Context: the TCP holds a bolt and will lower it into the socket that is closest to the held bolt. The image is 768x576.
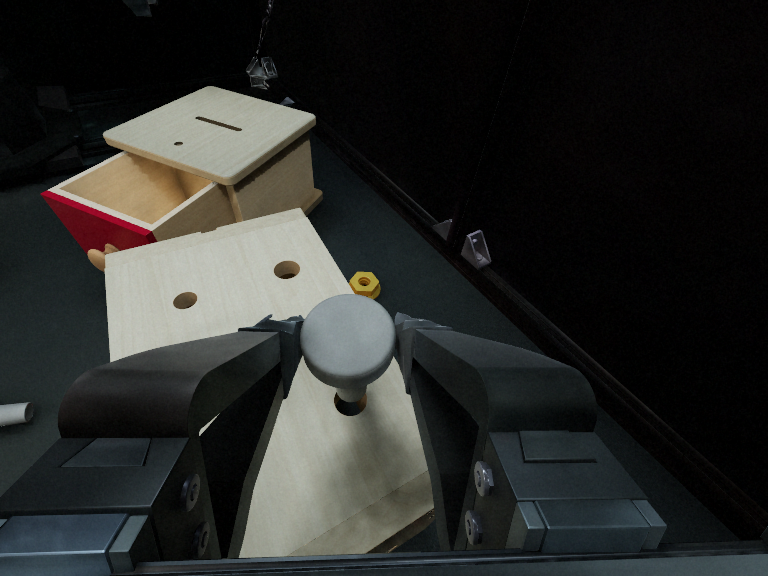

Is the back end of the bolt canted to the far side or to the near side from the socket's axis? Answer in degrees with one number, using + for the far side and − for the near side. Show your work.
Lower end at (351, 387)
50 mm back along its center line: (348, 338)
If it were straight, that would be at (352, 327)
The difference has a component of 10.7 px to the near side
At about 2.3 px/mm, that's 10.7 / 2.3 = 4.7 mm
Its back end leans asin(4.7 / 50) = 5° that way, so its lower end points to the far side
Answer: -5
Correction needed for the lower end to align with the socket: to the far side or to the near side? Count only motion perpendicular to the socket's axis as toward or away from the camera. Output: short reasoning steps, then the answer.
Lower end at (351, 387), socket at (350, 399)
Gap along the axis ≈ 4.4 mm
Pushed straight in, it lands at (351, 391)
Its miss has a component of 8.4 px to the far side
Scale that way ≈ 1.99 px/mm
Offset = 8.4 / 1.99 = 4.2 mm
Answer: Near side
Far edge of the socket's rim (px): (350, 384)
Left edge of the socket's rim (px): (334, 400)
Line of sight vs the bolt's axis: 20°
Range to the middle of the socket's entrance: 17.7 cm
